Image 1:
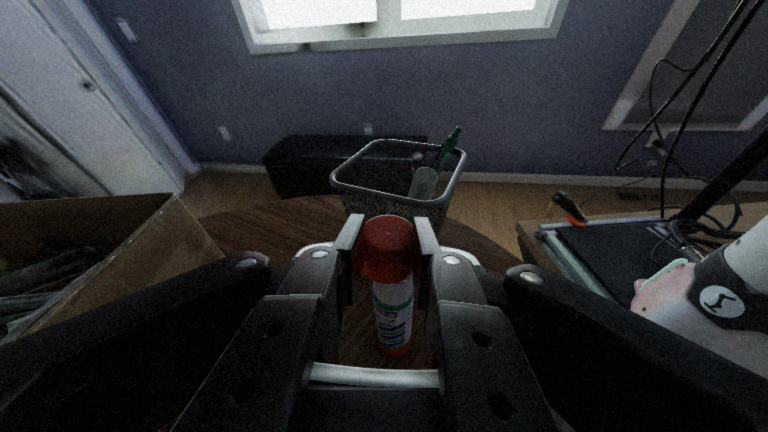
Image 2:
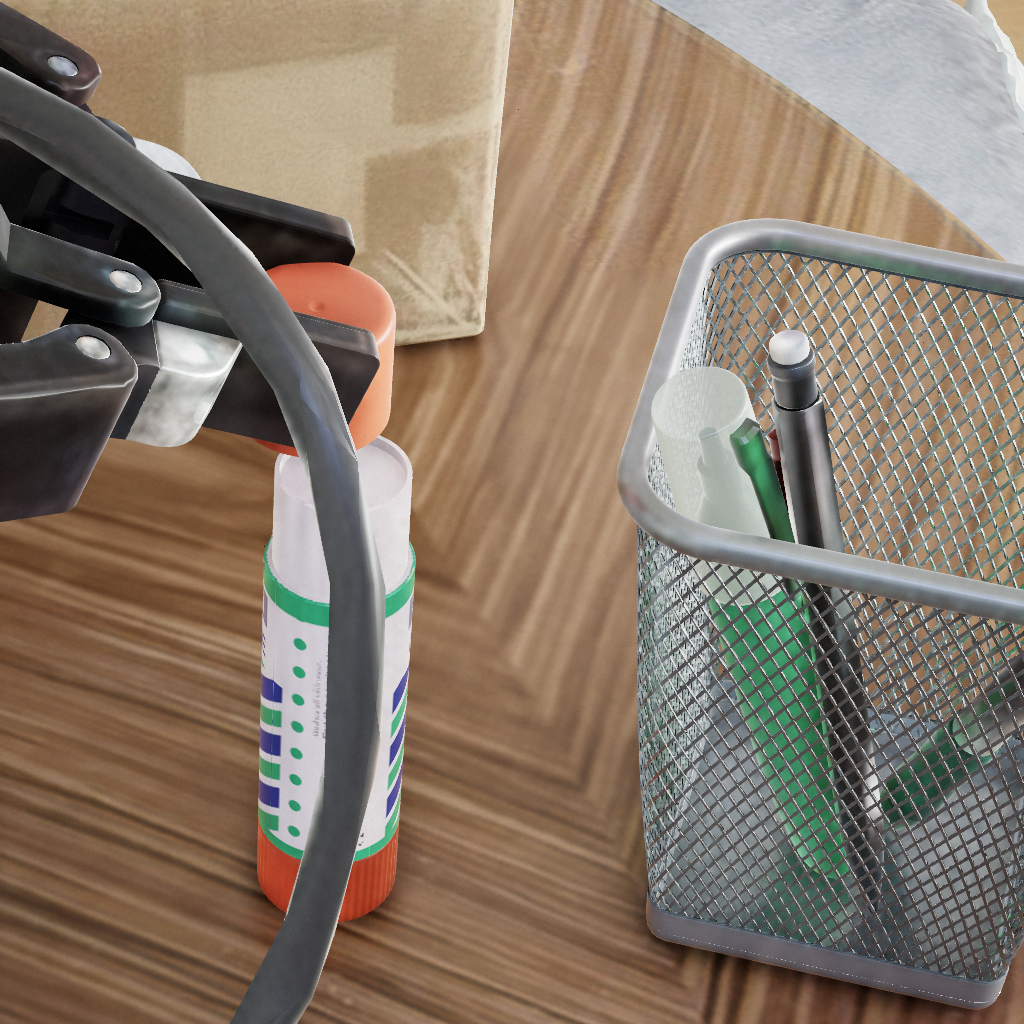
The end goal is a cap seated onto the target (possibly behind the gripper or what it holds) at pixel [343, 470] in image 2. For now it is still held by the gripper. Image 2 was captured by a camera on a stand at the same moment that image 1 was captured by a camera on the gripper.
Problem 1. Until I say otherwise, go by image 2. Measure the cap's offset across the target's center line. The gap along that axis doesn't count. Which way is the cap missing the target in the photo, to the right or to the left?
It's missing it to the left.
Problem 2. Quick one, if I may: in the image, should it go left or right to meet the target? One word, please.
right
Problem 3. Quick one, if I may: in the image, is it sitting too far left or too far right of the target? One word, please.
left
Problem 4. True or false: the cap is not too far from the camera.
False
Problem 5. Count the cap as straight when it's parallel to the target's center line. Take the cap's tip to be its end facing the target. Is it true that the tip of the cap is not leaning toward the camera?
Yes
